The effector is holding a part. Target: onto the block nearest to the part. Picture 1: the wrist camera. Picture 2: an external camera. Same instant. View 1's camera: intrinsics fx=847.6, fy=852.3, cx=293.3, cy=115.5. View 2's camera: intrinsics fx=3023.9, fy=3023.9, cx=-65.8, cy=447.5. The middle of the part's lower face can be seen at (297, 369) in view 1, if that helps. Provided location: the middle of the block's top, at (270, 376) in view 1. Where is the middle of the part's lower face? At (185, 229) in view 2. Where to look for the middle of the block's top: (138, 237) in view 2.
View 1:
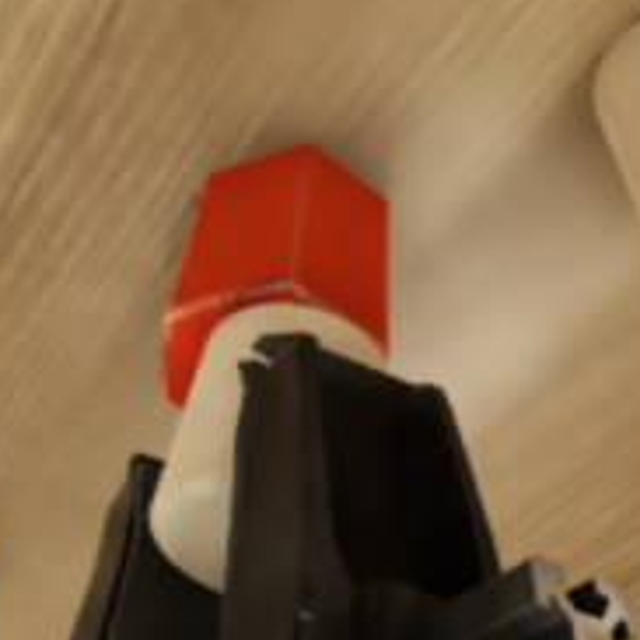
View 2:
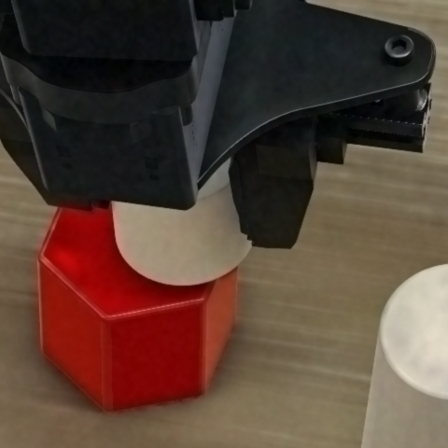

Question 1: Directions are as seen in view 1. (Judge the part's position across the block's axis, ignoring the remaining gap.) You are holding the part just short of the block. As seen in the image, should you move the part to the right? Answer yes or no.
No

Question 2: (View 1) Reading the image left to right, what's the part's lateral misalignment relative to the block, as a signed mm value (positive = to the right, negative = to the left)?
+4.2 mm

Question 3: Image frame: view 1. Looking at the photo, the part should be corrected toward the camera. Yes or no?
No

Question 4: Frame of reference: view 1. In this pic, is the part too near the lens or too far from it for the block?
Too near
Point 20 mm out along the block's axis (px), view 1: (254, 482)
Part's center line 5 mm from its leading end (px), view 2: (184, 215)
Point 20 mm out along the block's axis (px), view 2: (137, 185)
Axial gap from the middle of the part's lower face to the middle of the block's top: 5.8 mm
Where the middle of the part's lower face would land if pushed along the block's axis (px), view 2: (185, 244)
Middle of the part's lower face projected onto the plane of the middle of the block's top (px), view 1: (300, 341)
